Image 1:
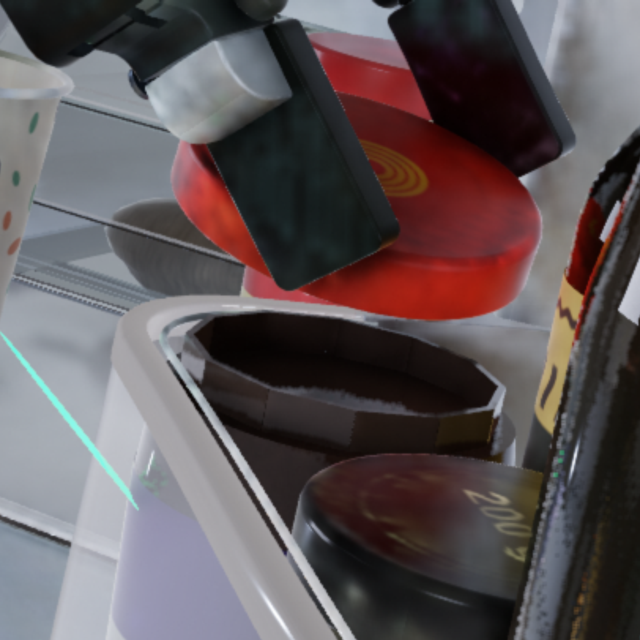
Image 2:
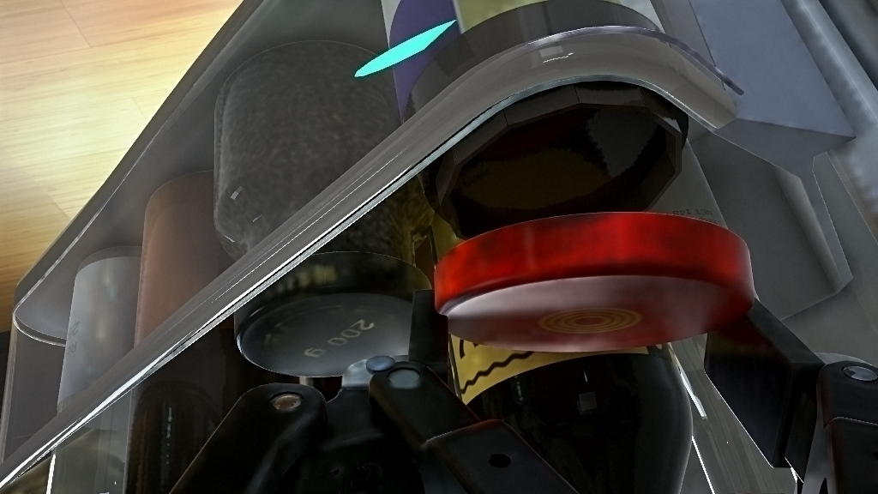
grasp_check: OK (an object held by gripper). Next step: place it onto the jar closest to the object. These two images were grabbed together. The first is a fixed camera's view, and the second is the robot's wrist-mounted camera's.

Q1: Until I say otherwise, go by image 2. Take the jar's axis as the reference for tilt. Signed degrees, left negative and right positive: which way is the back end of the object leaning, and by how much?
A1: -12°

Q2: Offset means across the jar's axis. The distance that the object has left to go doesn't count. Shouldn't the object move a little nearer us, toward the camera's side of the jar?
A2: No

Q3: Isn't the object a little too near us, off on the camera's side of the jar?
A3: Yes

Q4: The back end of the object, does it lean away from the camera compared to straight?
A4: Yes

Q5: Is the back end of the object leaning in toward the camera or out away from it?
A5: away
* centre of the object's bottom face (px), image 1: (350, 222)
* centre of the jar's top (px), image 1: (348, 359)
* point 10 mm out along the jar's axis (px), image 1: (360, 304)
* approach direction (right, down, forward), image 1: [-0.21, 0.93, 0.31]
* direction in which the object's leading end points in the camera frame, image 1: [-0.29, 0.81, 0.51]
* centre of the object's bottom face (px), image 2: (585, 270)
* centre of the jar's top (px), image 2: (562, 189)
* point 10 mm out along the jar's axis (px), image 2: (573, 225)
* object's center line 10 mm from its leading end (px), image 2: (589, 316)
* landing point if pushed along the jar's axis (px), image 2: (557, 180)
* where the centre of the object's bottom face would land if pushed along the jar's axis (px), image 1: (323, 353)
